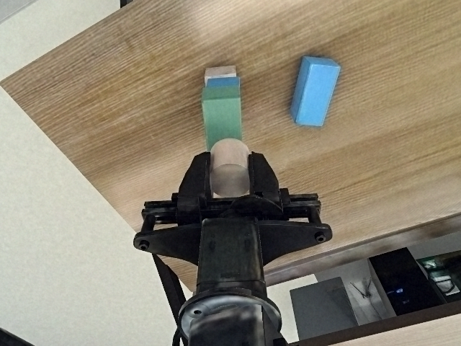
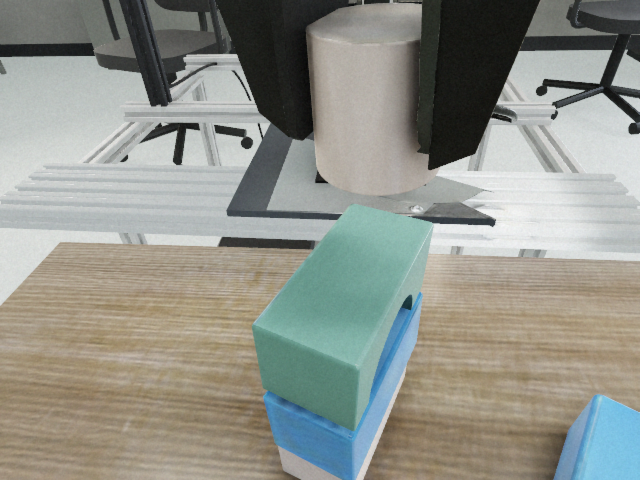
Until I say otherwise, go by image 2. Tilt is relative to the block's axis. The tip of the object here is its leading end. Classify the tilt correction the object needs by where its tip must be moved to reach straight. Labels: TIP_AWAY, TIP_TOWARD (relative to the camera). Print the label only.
TIP_TOWARD
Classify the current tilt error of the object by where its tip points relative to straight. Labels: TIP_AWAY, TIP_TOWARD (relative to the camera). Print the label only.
TIP_AWAY
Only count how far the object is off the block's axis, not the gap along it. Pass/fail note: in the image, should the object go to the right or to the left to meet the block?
To the left
